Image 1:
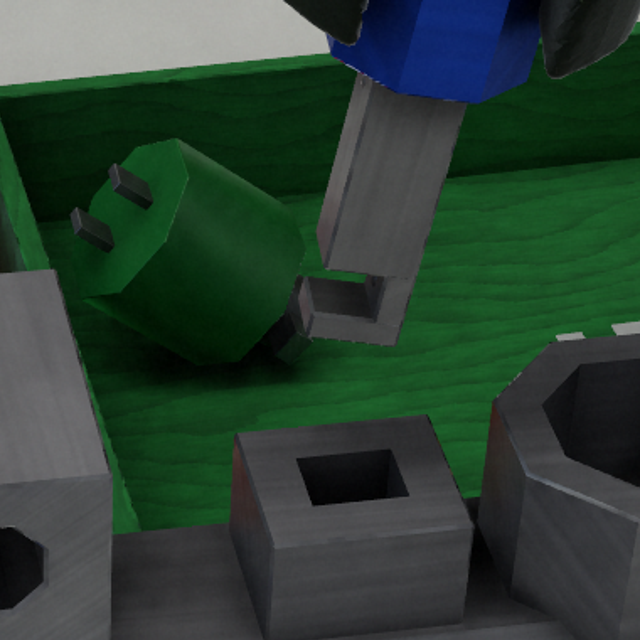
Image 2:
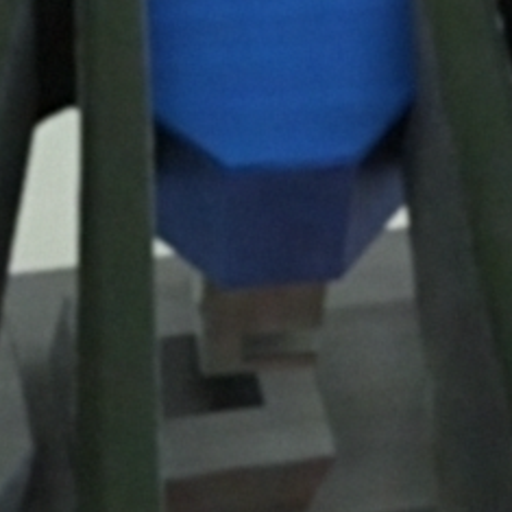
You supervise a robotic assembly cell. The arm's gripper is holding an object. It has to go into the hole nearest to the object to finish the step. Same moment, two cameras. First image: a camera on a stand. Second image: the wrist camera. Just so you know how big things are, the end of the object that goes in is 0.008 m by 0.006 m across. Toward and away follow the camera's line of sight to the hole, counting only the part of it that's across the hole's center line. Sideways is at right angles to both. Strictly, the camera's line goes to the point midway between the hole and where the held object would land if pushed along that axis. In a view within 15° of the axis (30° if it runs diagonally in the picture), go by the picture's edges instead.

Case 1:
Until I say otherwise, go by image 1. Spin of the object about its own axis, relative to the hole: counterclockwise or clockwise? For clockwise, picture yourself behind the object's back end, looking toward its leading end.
clockwise
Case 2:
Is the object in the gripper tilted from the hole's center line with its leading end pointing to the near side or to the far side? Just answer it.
near side
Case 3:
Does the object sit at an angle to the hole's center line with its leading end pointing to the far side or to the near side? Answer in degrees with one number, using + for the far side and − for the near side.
-4
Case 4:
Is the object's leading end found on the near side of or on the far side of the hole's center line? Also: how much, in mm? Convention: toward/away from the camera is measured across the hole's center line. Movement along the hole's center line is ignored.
far side, 3.0 mm
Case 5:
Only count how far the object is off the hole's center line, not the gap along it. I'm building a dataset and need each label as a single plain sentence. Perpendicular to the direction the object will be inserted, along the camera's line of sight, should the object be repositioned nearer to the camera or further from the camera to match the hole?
It should be repositioned nearer to the camera.
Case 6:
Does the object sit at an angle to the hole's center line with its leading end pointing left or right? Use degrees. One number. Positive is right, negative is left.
-9
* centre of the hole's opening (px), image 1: (352, 477)
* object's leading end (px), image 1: (346, 324)
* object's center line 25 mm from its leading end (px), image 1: (418, 66)
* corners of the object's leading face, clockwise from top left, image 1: (297, 299), (386, 310), (396, 349), (304, 338)
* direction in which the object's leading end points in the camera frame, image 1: [-0.18, 0.78, 0.60]
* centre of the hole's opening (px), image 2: (199, 373)
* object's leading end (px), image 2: (254, 332)
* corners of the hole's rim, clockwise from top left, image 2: (134, 339), (245, 325), (266, 407), (153, 422)
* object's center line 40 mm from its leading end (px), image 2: (272, 49)
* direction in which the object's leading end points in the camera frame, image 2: [0.10, 0.47, 0.88]
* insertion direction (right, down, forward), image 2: [-0.06, 0.51, 0.86]
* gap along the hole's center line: 14.3 mm
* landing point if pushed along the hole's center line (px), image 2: (219, 412)
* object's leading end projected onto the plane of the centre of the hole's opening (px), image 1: (335, 454)
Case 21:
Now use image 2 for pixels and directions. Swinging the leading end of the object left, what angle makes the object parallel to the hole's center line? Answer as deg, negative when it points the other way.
8
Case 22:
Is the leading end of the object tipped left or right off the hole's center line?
right
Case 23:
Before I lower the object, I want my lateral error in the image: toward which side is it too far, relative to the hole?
The right.
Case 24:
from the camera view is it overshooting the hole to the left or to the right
to the right
